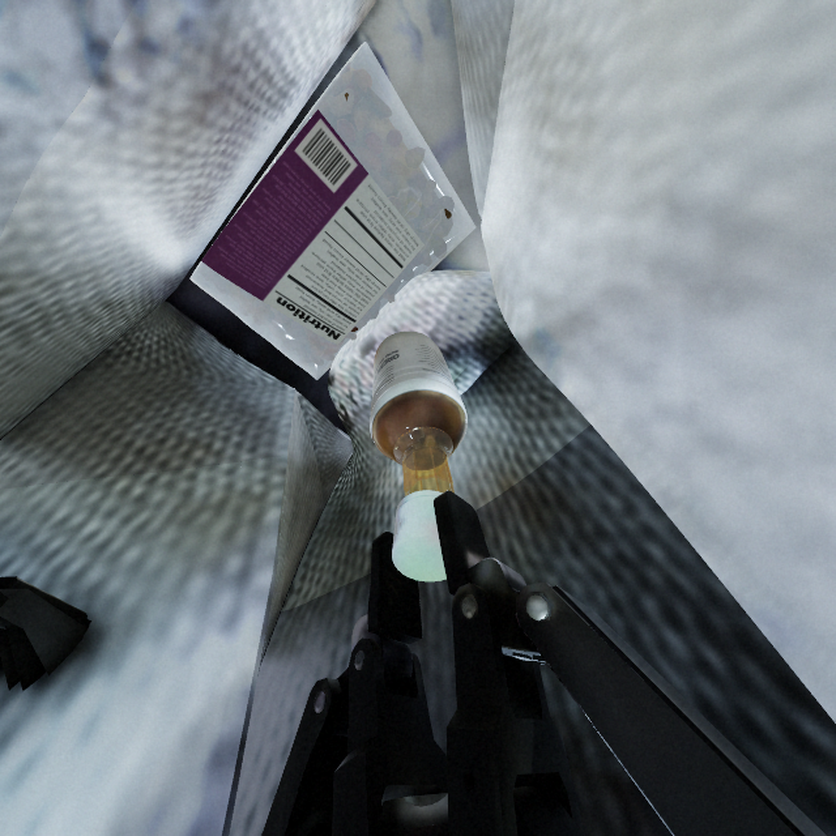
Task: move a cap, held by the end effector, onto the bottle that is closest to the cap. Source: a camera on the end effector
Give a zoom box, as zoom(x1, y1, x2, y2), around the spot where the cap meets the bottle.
zoom(370, 440, 510, 580)
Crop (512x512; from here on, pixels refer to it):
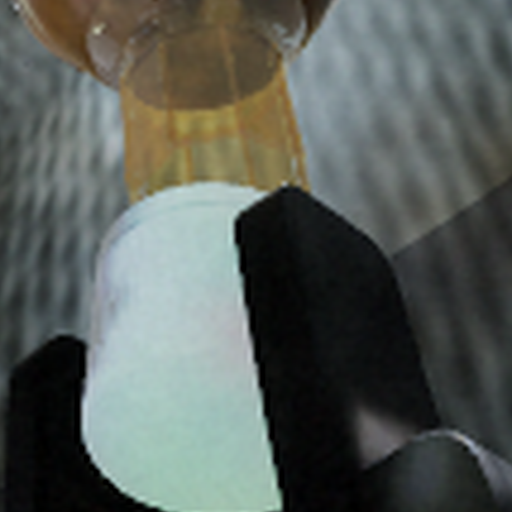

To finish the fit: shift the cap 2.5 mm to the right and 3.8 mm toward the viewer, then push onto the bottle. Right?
No. Tilt the cap's back end 4.4 degrees to the right and 5.8 degrees away from the viewer, pivoting on its leading end. Then make that move, and guide it straight on.
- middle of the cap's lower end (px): (212, 269)
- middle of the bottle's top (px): (220, 196)
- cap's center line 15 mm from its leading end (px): (215, 371)
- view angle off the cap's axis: 49.0 degrees
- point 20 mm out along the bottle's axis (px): (241, 330)

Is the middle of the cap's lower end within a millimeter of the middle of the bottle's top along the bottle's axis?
no
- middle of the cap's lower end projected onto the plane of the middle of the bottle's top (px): (205, 216)
